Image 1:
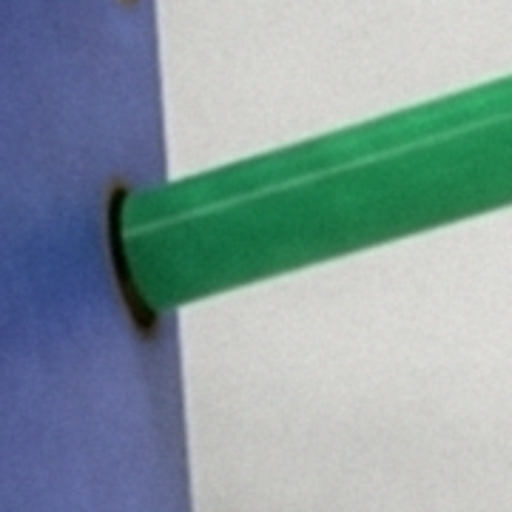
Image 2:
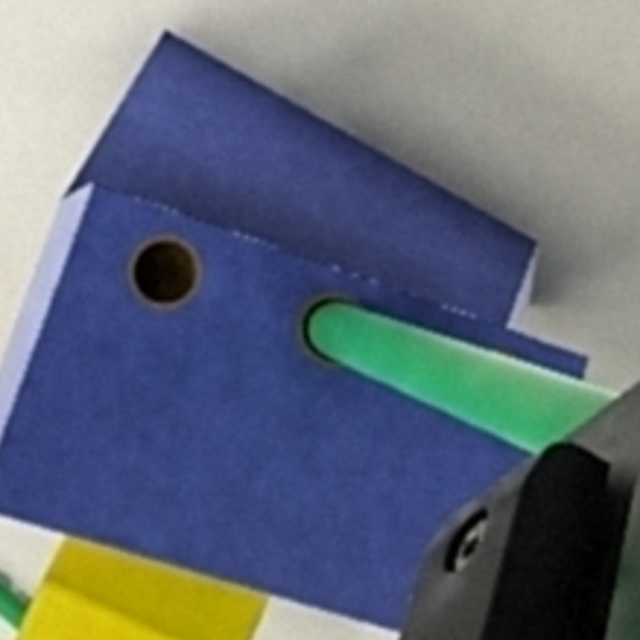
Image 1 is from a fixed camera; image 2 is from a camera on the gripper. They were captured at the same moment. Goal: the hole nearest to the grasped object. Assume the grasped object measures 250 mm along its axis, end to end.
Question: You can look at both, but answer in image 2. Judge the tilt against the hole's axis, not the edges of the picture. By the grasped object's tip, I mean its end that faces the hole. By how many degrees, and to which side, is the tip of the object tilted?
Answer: 2° to the right
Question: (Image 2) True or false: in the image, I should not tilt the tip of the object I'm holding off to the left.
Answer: False
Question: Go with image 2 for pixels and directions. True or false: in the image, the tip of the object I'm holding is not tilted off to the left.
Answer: True
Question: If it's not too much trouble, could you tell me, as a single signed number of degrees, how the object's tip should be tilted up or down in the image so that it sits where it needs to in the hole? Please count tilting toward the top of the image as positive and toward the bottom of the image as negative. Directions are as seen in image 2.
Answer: -5°
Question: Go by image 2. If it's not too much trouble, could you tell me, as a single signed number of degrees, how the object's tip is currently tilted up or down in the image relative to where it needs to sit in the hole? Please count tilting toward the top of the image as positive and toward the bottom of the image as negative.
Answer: +5°
